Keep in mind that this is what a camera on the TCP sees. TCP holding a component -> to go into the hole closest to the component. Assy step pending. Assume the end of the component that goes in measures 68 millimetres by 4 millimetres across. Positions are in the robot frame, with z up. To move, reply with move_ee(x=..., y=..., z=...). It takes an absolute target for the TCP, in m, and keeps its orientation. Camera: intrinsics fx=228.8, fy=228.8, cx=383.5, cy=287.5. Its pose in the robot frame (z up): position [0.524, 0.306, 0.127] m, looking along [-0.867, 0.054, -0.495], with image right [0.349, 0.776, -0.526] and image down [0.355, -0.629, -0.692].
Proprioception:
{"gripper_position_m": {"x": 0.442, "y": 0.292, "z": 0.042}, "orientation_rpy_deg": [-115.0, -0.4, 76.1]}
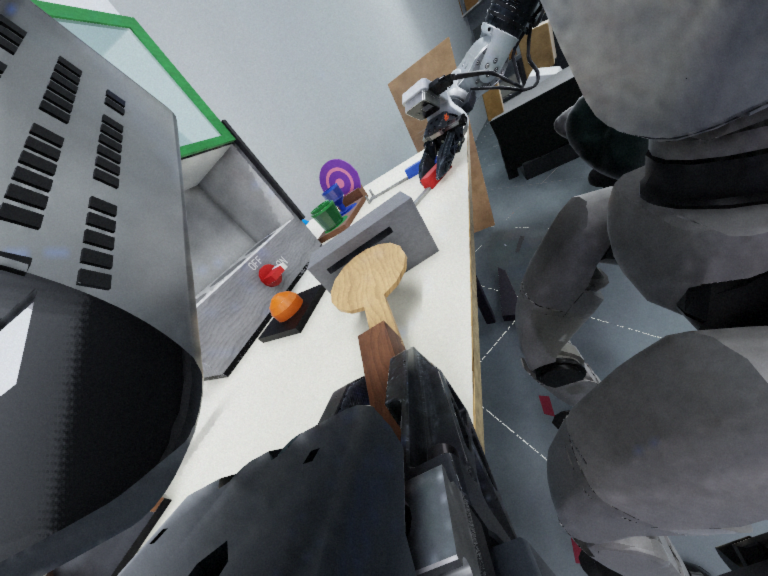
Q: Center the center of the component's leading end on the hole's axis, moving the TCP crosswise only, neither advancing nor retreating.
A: move_ee(x=0.442, y=0.293, z=0.044)
